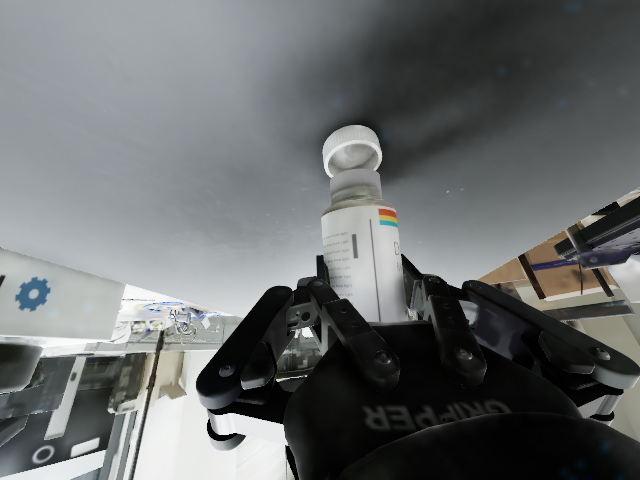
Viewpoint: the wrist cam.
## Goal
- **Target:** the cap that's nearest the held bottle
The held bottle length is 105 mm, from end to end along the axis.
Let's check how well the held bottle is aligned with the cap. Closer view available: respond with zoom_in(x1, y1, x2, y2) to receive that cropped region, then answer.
zoom_in(200, 30, 510, 340)
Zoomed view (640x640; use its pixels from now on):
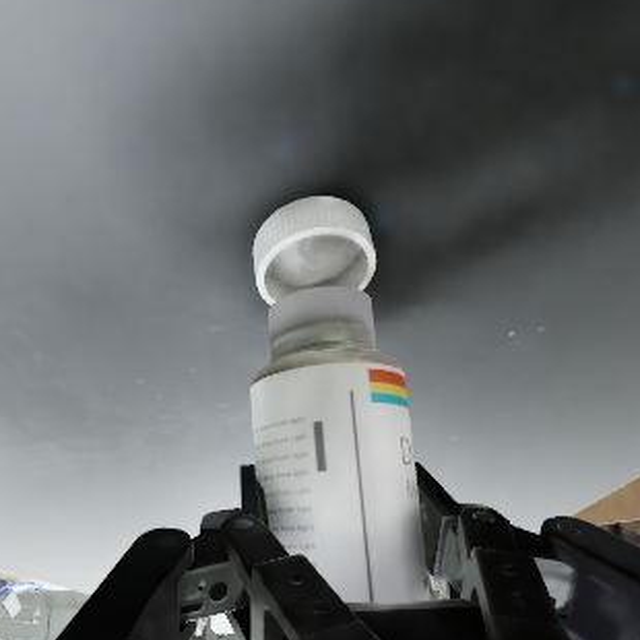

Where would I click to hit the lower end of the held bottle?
[318, 309]

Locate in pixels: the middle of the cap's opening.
[315, 275]

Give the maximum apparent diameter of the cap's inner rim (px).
108

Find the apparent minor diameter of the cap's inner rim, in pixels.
73

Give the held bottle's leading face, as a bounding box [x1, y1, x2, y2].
[268, 285, 370, 328]

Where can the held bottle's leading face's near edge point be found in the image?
[313, 287]

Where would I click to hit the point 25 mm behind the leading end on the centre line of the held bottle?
[325, 380]

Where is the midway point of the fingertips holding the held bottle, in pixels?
[326, 485]

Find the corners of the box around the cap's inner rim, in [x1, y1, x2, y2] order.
[263, 234, 369, 310]

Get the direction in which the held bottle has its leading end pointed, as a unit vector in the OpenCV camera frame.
[-0.06, -0.98, 0.16]

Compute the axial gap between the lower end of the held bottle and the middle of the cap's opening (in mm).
7.6

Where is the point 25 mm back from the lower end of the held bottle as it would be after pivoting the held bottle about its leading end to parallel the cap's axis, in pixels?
[330, 371]

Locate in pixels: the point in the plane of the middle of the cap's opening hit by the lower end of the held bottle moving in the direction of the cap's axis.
[315, 292]

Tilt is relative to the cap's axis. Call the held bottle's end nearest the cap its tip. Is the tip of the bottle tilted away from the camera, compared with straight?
No

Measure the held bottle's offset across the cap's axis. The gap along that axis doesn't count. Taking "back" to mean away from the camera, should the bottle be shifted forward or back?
forward

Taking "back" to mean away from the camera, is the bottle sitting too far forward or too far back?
too far back

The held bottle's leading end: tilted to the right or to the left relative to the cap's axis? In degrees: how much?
5.0 degrees right

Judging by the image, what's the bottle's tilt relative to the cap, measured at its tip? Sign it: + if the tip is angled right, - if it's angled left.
5.0°
